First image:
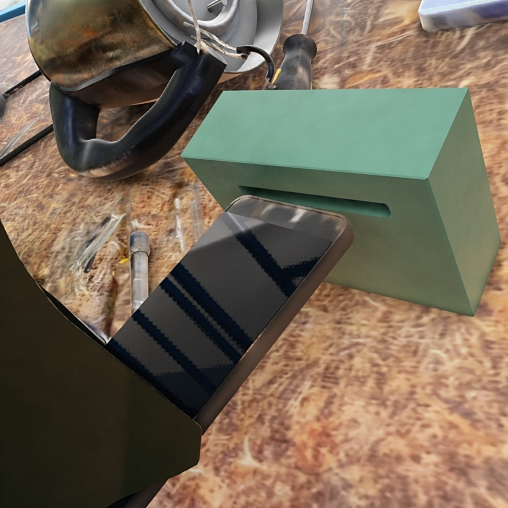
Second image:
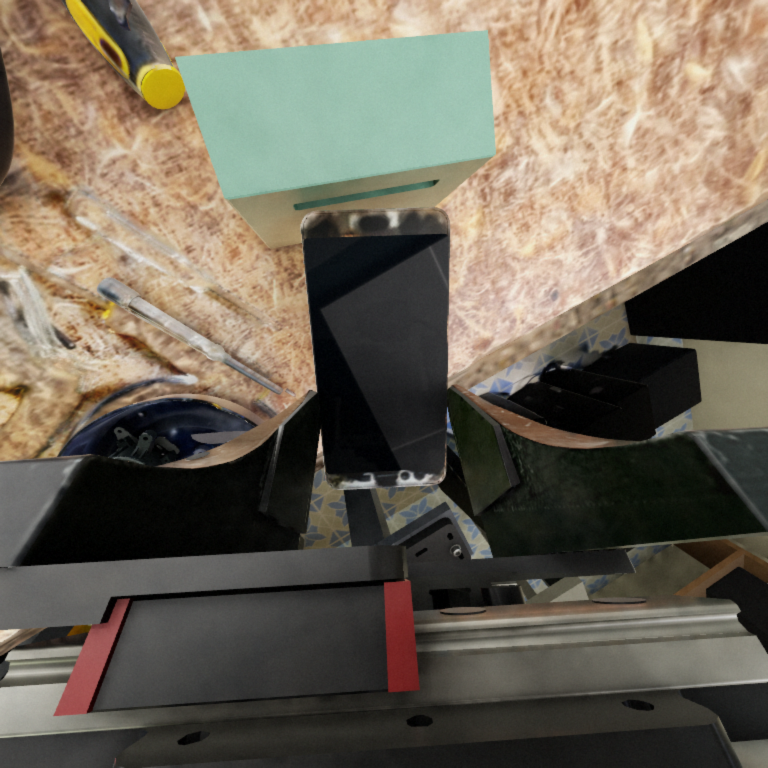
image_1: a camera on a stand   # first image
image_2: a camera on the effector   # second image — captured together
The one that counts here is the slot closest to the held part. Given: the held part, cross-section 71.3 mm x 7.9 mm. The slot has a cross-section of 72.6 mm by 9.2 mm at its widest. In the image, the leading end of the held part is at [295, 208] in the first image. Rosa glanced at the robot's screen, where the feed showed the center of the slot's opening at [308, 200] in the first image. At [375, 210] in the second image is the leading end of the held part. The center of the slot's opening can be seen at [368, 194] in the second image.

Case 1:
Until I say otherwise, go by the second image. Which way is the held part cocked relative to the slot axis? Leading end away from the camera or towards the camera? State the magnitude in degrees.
6° away
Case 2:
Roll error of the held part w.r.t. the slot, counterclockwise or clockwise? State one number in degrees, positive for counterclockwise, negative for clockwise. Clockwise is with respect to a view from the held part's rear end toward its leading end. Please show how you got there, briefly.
Across its leading end, its midline runs from [307, 213] to [441, 208]
Matched to the slot, that would run from [305, 207] to [438, 213]
So it's rolled about 11° counterclockwise
Final answer: 11
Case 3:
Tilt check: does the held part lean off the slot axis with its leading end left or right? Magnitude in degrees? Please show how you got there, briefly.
Leading end at [375, 210]
50 mm back along its center line: [379, 318]
If it were straight, that would be at [395, 316]
The difference has a component of 16.3 px left
At about 1.9 px/mm, that's 16.3 / 1.9 = 8.6 mm
Its rear end leans asin(8.6 / 50) = 10° that way, so its leading end points right
Final answer: 10° right
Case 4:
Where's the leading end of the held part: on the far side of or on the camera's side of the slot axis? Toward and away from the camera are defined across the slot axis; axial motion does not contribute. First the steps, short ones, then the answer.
The second image: leading end at [375, 210], slot at [368, 194]
The first image: leading end at [295, 208], slot at [308, 200]
Let g be the gap along the axis, d the offset away from the second image's camera, and s the offset to the right in the second image
s ≈ 1.8 mm
In the second image it looks 6.8 mm out along the axis: 0.96 g + 0.28 d = 6.8
In the first image it looks -3.1 mm across the axis (right is positive): 0.79 d + 0.61 s = -3.1
Solving: g = 8.6 mm, d = -5.3 mm
Final answer: camera's side
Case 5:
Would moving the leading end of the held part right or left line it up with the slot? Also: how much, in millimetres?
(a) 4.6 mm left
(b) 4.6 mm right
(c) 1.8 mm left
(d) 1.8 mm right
c
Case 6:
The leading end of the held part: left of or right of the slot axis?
right
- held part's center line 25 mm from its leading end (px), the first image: [256, 255]
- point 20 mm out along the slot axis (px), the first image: [287, 239]
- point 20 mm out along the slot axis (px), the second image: [377, 239]
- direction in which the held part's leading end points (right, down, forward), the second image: [-0.04, -0.97, -0.23]
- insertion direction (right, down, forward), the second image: [-0.21, -0.92, -0.32]
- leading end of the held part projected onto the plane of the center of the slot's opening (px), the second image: [371, 190]
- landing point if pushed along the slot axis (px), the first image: [304, 192]
